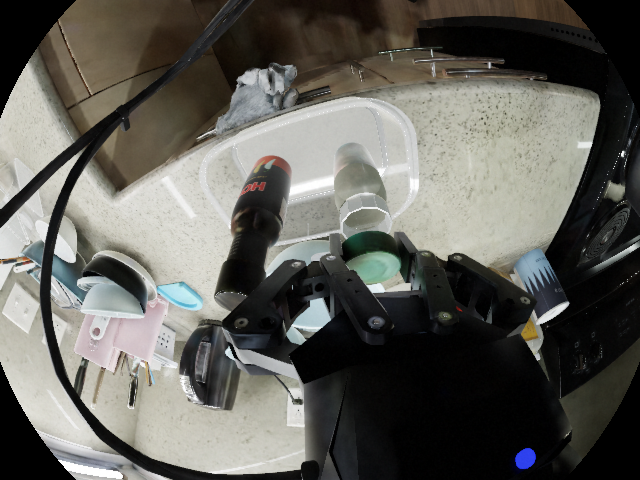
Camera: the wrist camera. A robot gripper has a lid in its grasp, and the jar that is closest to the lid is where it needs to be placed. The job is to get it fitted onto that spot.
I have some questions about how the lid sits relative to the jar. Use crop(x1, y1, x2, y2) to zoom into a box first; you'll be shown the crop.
crop(310, 170, 410, 270)
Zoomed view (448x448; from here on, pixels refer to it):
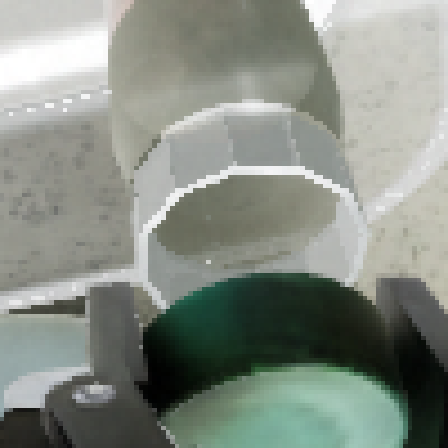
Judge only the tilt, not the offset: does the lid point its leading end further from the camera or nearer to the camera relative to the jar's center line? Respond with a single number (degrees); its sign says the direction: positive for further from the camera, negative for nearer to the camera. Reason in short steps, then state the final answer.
Leading end at [258, 358]
10 mm back along its center line: [267, 409]
If it were straight, that would be at [267, 408]
The difference has a component of 0.9 px further from the camera
At about 3.93 px/mm, that's 0.9 / 3.93 = 0.2 mm
Its tail end leans asin(0.2 / 10) = 1° that way, so its leading end points nearer to the camera
So: -1
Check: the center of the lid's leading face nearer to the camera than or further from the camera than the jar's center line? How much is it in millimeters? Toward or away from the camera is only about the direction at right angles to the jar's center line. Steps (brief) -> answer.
Leading end at [258, 358], jar at [253, 255]
Gap along the axis ≈ 9.4 mm
Pushed straight on, it lands at [251, 315]
Its miss has a component of 58.7 px further from the camera
Scale that way ≈ 4.33 px/mm
Offset = 58.7 / 4.33 = 13.6 mm
So: 13.6 mm further
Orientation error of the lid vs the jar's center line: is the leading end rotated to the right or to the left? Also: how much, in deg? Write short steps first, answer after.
Leading end at [258, 358]
10 mm back along its center line: [267, 409]
If it were straight, that would be at [267, 408]
The difference has a component of 0.1 px to the right
At about 6.56 px/mm, that's 0.1 / 6.56 = 0.0 mm
Its tail end leans asin(0.0 / 10) = 0° that way
So: 0 degrees
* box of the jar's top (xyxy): [137, 164, 368, 333]
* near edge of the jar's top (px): [236, 164]
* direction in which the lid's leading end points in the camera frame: [0.00, -0.75, 0.66]
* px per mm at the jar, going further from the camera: 4.6
